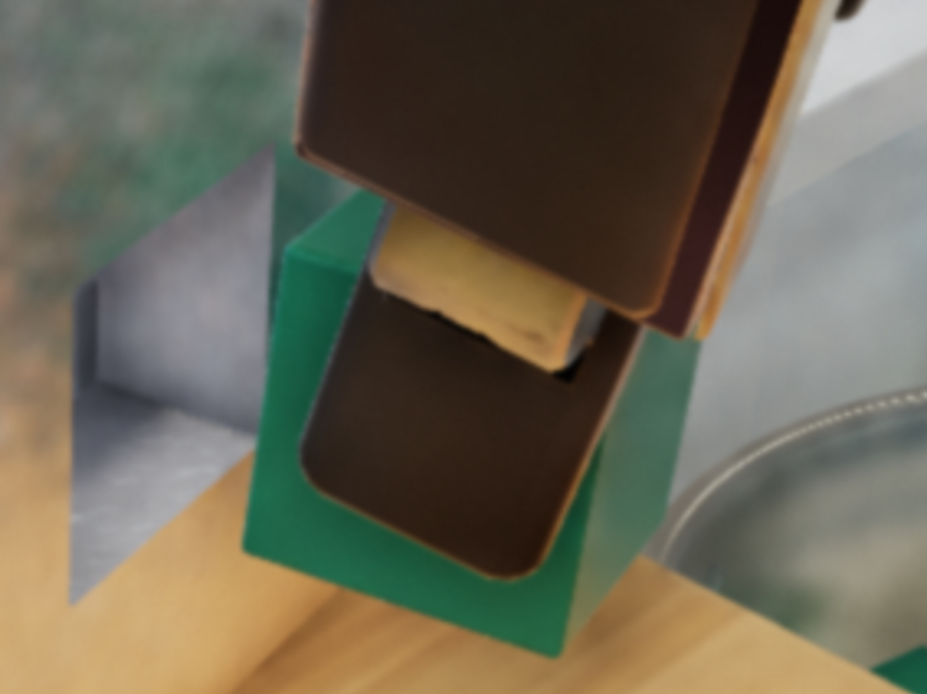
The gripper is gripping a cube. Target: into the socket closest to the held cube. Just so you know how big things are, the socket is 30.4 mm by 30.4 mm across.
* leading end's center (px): (328, 341)
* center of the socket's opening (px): (174, 370)
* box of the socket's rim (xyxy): [68, 138, 276, 610]
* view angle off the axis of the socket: 64 deg
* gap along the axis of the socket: 4.5 mm
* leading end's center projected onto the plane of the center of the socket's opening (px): (284, 326)
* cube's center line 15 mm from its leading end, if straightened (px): (480, 394)
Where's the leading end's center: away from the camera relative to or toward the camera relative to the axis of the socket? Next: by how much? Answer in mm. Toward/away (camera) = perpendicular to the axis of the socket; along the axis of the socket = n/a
17.6 mm away
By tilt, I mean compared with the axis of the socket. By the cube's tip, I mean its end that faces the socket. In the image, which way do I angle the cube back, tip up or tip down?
Tip up
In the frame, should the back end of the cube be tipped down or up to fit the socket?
down
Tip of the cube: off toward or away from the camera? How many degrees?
Toward, 6°
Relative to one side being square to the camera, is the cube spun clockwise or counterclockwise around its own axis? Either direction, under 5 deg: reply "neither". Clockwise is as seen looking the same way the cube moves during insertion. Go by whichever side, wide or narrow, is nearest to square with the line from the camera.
counterclockwise
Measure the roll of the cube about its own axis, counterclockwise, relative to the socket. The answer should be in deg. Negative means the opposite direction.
-7
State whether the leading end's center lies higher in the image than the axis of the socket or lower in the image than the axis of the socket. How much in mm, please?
6.7 mm higher
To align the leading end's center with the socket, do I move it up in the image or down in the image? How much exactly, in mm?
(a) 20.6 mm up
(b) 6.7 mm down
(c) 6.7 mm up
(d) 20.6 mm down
b
